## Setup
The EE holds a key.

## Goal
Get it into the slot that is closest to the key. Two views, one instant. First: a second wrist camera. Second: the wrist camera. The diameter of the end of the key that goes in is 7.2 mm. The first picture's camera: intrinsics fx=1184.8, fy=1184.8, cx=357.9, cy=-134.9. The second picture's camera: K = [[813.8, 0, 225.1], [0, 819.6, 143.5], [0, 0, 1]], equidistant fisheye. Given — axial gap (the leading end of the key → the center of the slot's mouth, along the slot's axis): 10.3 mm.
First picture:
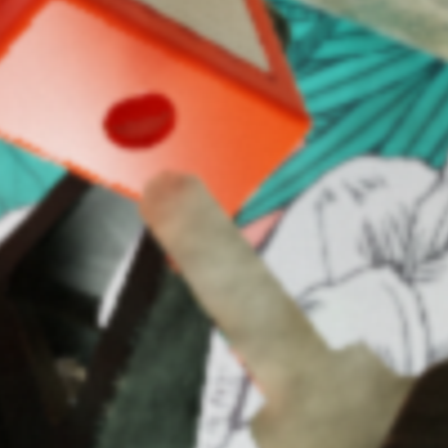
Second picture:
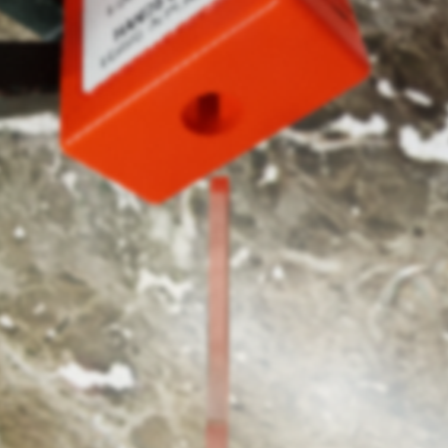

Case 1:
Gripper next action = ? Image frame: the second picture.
Tilt the key's tail end 8° right and 17° towards the camera, pivoting on its leading end. Then push it straight in.
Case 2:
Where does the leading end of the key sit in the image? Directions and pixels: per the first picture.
(157, 180)
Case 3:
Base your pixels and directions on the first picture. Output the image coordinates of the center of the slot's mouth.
(140, 121)
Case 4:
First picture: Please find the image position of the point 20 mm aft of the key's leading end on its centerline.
(252, 311)
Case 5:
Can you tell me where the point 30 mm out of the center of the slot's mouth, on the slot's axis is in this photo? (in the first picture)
(183, 322)
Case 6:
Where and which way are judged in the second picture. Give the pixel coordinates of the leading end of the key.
(220, 179)
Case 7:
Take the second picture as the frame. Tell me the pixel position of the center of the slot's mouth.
(212, 114)
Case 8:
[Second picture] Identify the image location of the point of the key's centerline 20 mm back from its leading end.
(218, 344)
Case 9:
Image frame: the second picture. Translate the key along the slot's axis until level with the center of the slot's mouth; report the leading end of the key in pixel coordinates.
(211, 116)
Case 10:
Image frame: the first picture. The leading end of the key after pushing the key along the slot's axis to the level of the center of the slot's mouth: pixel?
(144, 121)
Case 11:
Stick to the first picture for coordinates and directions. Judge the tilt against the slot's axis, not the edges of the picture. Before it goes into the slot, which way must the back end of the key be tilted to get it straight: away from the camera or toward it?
The back end must be tilted 6° toward the camera.
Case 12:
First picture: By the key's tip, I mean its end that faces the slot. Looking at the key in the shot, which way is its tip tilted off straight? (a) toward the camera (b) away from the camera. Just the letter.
a
